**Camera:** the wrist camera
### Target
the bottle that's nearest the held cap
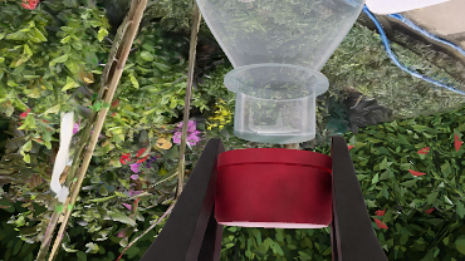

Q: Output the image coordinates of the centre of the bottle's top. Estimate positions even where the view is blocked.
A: (274, 135)

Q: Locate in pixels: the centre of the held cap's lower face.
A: (275, 158)

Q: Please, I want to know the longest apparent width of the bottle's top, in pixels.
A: 82

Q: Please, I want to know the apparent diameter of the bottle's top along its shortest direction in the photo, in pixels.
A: 19

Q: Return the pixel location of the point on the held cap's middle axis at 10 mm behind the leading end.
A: (274, 195)

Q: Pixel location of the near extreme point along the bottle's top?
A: (274, 124)

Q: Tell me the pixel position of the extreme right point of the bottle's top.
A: (315, 136)

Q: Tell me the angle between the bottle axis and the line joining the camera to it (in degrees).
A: 77

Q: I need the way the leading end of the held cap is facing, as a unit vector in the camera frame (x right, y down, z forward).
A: [0.03, -0.94, 0.33]

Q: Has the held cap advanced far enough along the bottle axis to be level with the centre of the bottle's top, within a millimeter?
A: No

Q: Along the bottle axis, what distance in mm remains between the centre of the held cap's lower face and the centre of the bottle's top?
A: 8.8 mm

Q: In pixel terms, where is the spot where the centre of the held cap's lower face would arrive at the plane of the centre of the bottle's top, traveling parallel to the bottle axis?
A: (276, 127)

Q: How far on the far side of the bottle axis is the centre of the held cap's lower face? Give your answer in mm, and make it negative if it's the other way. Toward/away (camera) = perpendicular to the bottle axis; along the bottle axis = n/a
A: -9.4

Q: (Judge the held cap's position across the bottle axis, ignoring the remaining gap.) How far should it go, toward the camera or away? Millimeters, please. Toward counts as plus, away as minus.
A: -9.4 mm

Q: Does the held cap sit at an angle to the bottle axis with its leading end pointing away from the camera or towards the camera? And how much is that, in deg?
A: 1° towards

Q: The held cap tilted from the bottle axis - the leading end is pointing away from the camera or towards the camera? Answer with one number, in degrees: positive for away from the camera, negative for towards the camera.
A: -1

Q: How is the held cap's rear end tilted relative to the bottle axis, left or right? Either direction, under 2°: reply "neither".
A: neither

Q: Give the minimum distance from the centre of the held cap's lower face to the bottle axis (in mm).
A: 9.4
